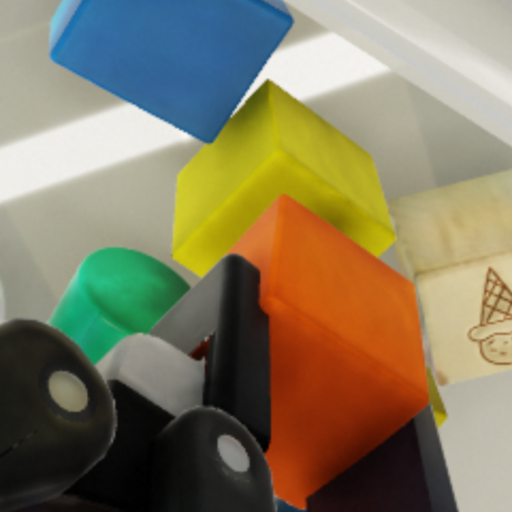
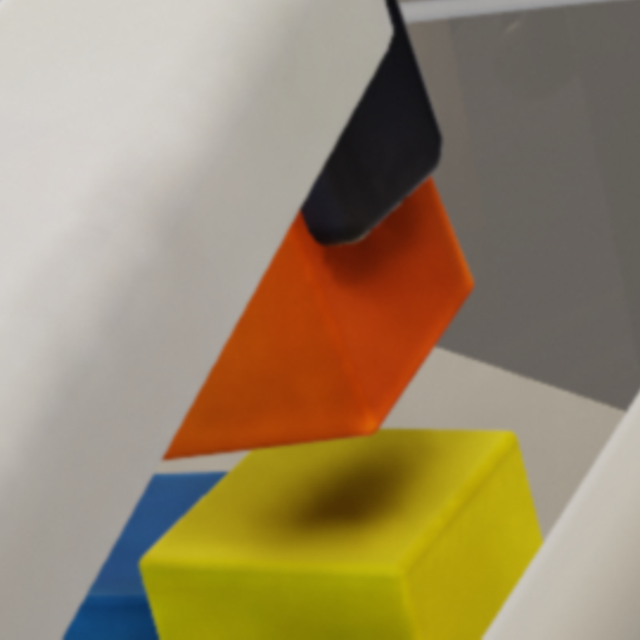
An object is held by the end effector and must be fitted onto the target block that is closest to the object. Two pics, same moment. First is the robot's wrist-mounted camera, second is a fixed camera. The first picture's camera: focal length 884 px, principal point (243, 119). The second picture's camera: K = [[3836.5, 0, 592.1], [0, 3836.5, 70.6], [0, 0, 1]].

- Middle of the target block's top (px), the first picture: (286, 250)
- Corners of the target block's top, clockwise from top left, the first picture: (277, 148), (401, 240), (293, 341), (169, 260)
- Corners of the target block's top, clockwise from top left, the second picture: (133, 555), (269, 421), (522, 426), (398, 564)
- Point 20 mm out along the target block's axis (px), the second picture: (289, 314)
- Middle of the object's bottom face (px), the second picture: (306, 375)
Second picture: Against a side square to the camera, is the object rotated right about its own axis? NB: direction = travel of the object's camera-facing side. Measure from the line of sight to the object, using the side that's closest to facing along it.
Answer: No
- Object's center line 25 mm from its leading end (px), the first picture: (292, 400)
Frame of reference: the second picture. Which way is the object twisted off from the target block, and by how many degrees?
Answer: Counterclockwise, 4°
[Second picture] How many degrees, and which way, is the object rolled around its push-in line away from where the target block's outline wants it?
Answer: 4° counterclockwise.
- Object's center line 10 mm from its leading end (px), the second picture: (273, 291)
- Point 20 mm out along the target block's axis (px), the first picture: (298, 320)
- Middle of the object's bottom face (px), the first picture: (295, 293)
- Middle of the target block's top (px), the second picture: (330, 489)
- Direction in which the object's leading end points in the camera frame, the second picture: [0.31, 0.88, 0.36]
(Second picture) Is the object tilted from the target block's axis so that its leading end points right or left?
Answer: Right
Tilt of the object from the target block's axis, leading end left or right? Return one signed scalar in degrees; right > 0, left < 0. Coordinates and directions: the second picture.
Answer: 7
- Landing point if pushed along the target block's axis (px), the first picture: (287, 250)
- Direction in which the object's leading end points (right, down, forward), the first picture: [0.07, -0.44, 0.89]
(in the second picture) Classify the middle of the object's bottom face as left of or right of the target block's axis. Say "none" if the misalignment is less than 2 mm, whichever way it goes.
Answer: none
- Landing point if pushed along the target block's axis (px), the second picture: (333, 488)
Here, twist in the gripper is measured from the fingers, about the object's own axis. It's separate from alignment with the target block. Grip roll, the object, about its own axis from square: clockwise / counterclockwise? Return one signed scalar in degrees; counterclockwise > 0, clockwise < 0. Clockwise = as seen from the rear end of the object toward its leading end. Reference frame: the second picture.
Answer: 5
